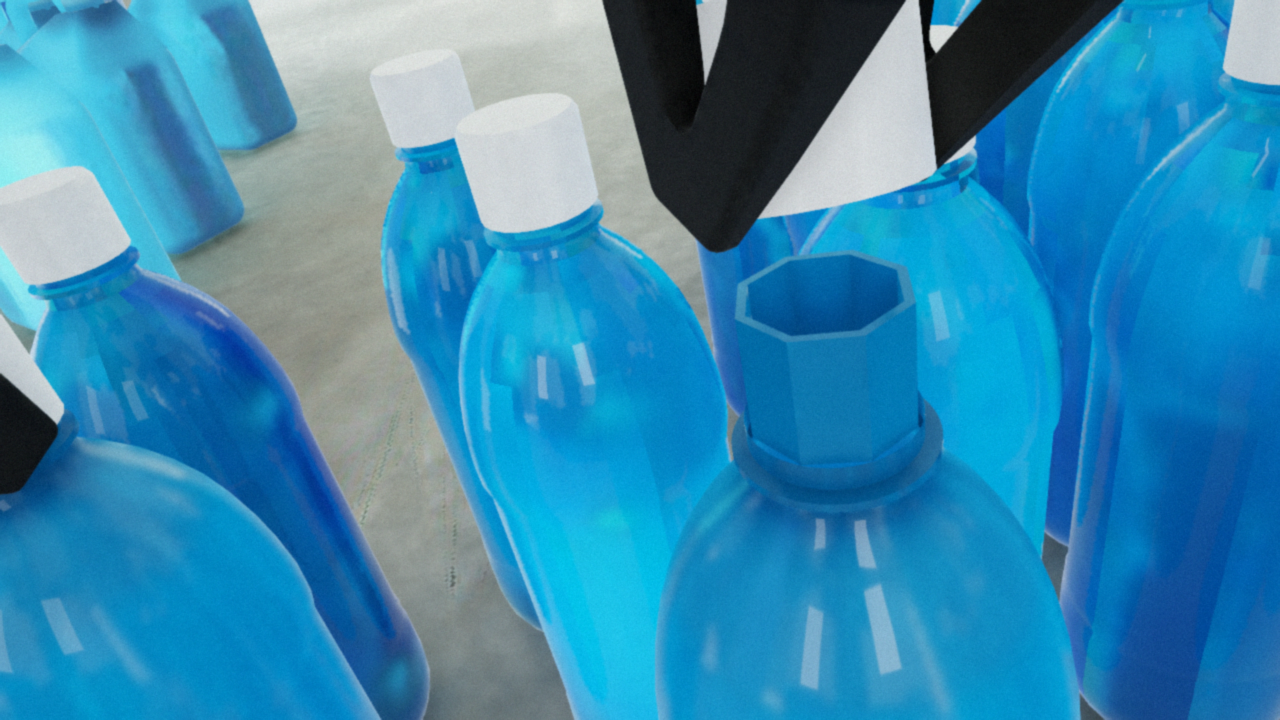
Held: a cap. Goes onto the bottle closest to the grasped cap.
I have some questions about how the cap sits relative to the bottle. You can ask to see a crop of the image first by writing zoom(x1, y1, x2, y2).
zoom(670, 60, 1060, 450)
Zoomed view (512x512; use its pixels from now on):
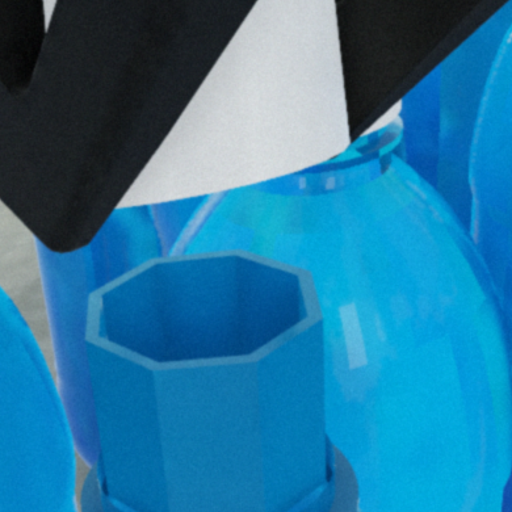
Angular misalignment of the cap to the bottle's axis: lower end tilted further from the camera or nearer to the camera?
nearer
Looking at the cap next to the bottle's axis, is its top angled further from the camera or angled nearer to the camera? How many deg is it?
15 degrees further
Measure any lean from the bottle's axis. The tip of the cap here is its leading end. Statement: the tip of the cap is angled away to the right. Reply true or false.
true
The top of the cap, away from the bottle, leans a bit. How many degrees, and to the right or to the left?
4° to the left
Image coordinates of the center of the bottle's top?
[199, 305]
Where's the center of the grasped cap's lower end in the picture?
[184, 170]
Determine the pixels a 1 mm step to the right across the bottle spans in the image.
9.8
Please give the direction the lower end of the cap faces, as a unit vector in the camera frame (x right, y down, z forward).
[0.21, 0.93, 0.30]
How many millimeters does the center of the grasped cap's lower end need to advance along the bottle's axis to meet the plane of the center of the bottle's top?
15.3 mm
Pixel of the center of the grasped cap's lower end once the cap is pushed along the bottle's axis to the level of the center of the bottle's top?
[195, 306]
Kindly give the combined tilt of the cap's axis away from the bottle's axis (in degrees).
15
